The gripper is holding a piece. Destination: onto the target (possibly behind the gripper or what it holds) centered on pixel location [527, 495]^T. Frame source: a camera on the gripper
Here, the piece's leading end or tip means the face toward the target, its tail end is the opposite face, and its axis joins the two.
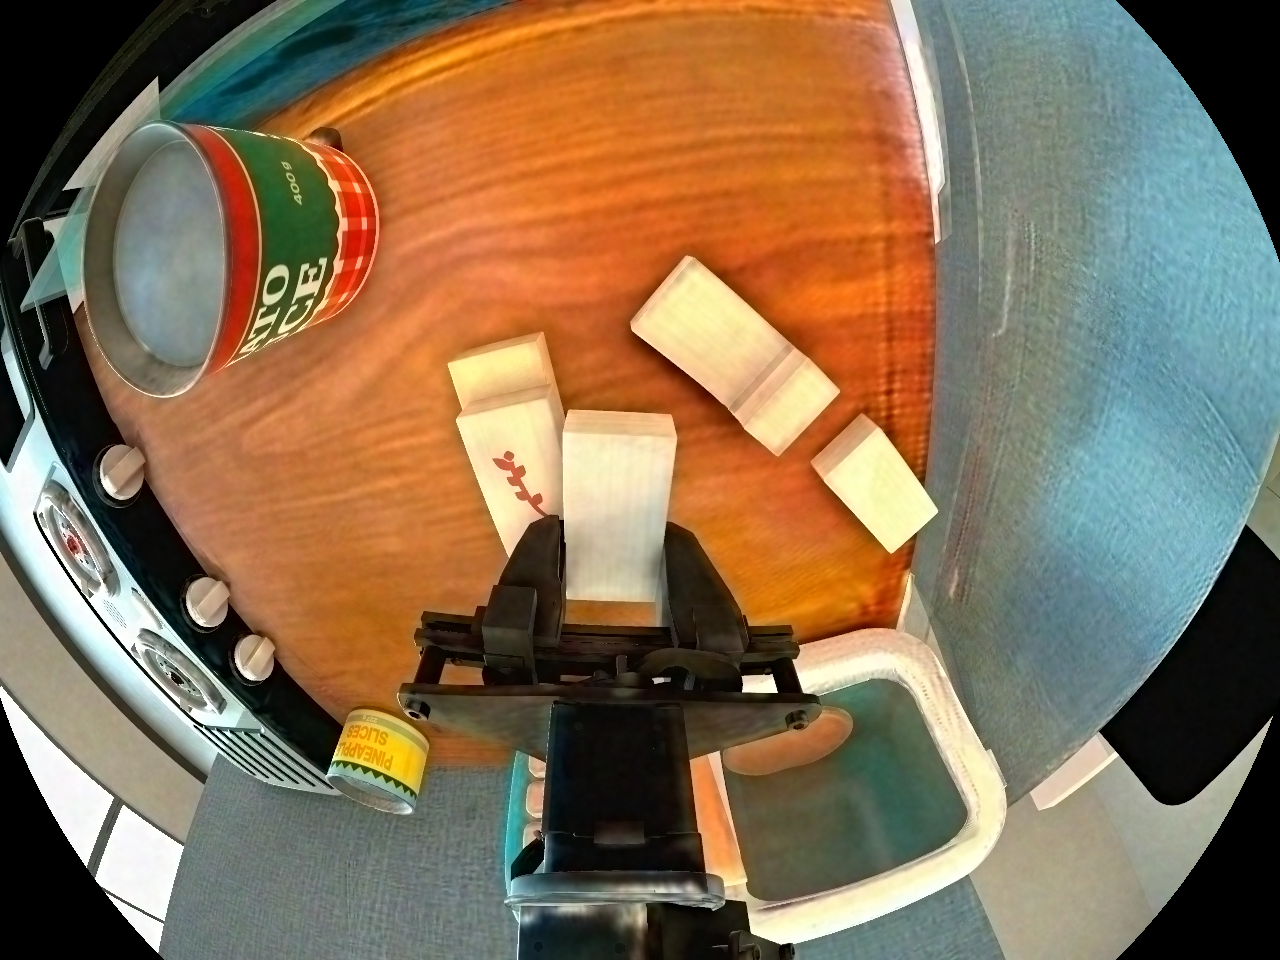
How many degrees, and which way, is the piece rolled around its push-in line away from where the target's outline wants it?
14° clockwise.
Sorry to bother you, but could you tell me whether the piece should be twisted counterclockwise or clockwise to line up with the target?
Counterclockwise
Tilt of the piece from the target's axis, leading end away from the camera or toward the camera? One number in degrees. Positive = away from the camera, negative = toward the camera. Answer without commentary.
-2
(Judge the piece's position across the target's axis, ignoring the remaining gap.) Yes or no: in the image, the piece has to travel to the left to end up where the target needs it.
Yes
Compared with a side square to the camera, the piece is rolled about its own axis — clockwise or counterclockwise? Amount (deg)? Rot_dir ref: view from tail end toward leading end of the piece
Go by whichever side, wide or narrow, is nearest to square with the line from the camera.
Clockwise, 2 deg
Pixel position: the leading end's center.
(614, 500)
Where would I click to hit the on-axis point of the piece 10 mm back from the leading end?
(614, 519)
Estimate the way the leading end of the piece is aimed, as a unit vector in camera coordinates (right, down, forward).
[-0.04, -0.53, 0.85]
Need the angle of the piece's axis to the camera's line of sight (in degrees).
35 deg
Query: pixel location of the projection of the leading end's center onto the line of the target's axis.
(526, 499)
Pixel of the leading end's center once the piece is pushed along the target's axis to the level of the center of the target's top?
(614, 496)
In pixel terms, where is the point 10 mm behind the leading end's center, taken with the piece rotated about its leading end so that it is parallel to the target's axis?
(615, 518)
